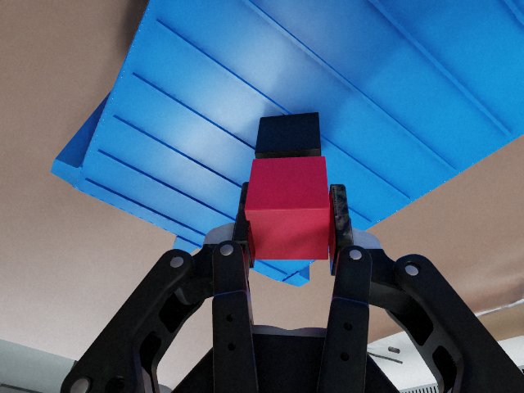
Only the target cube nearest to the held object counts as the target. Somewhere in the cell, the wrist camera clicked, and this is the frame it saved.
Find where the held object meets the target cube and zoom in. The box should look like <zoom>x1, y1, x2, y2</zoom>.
<zoom>200, 70, 400, 270</zoom>
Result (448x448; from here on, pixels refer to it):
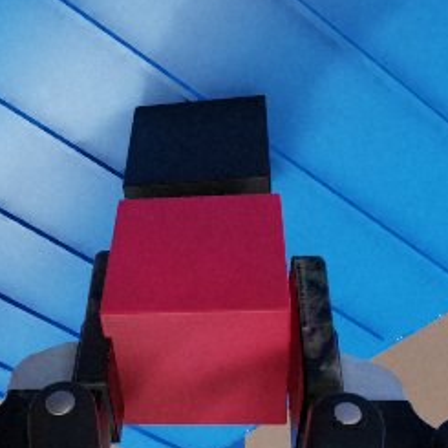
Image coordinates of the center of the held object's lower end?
(202, 256)
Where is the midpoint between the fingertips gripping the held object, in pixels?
(201, 279)
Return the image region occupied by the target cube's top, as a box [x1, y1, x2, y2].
[120, 174, 275, 289]
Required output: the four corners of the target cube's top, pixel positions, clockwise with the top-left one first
(120, 185), (271, 174), (275, 282), (143, 289)
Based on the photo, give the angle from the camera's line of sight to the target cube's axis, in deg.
42
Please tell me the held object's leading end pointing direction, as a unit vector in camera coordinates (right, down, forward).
[0.08, -0.69, 0.72]
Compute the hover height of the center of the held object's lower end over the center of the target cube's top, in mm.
13.5
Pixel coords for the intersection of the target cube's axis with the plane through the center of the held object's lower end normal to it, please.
(201, 274)
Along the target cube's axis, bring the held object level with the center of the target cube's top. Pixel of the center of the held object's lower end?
(203, 218)
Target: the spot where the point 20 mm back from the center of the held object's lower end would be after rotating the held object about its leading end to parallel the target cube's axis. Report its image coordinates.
(200, 320)
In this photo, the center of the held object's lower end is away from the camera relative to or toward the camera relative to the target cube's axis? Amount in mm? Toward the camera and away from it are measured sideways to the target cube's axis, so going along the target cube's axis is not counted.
6.0 mm toward
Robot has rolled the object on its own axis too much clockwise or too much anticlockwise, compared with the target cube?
clockwise
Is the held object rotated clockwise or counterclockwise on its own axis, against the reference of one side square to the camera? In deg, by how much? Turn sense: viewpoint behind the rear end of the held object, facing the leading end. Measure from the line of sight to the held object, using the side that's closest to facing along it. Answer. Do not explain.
5 degrees counterclockwise
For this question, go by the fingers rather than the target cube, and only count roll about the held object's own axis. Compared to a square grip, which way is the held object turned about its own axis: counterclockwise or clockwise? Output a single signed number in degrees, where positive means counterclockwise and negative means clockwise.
1
